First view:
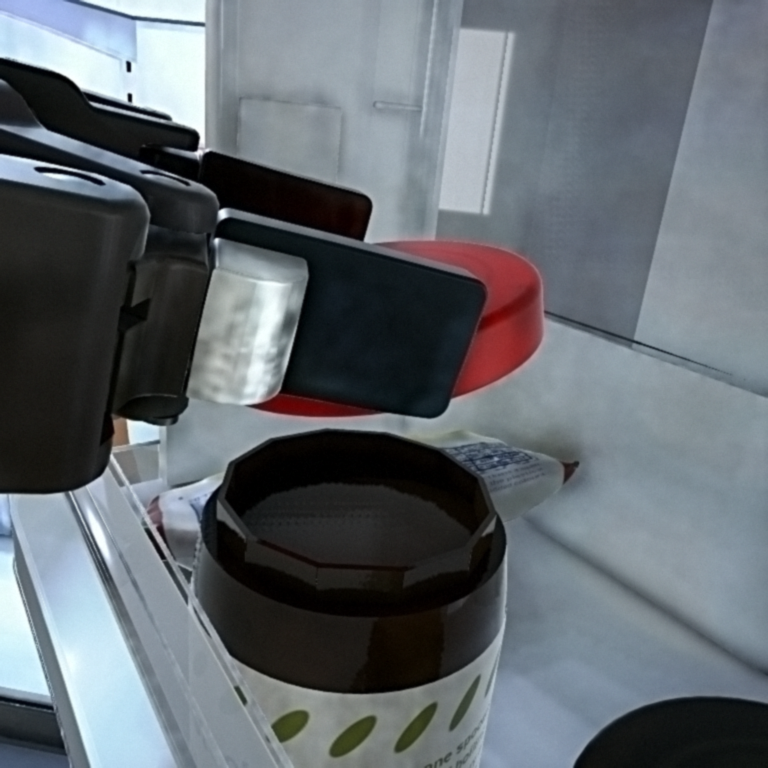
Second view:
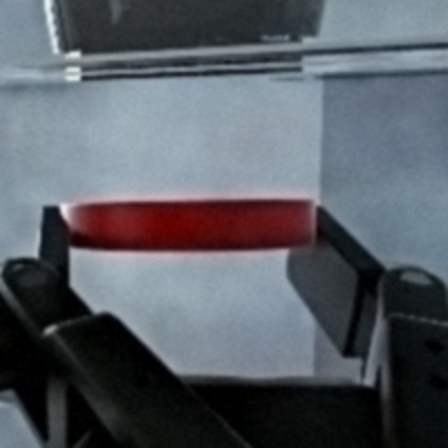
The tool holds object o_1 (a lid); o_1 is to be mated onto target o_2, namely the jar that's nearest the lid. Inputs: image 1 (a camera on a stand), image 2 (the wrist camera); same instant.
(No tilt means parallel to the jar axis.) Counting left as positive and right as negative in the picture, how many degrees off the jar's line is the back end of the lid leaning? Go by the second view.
-2°

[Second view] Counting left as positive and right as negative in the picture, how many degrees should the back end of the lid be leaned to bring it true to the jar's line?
2°

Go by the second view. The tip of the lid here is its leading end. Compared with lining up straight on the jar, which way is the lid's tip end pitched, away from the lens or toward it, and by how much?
Away from the lens, 13°

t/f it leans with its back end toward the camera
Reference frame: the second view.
true
